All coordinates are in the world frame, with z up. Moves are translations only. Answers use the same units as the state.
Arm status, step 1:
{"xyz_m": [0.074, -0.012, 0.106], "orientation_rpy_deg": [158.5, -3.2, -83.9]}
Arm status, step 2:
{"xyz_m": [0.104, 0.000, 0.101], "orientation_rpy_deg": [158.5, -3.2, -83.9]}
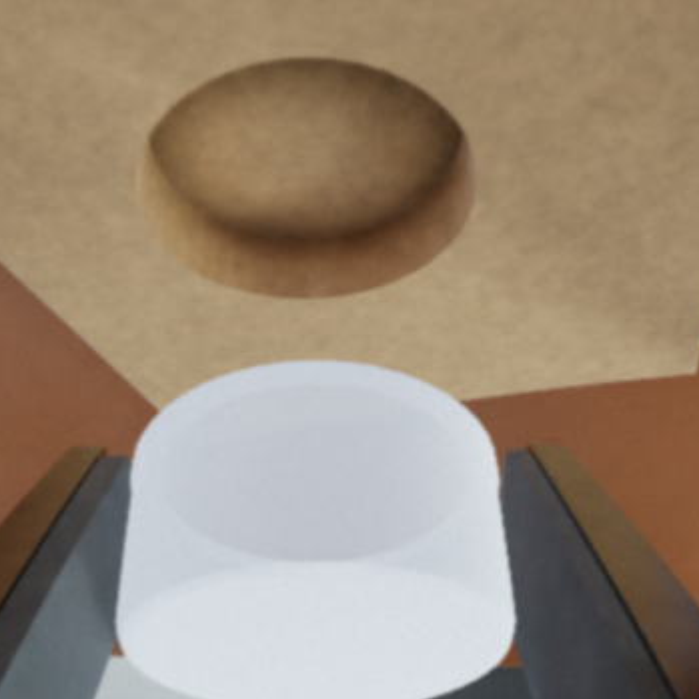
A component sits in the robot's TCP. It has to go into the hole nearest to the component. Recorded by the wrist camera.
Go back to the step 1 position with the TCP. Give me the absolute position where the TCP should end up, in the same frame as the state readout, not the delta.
[0.074, -0.012, 0.106]
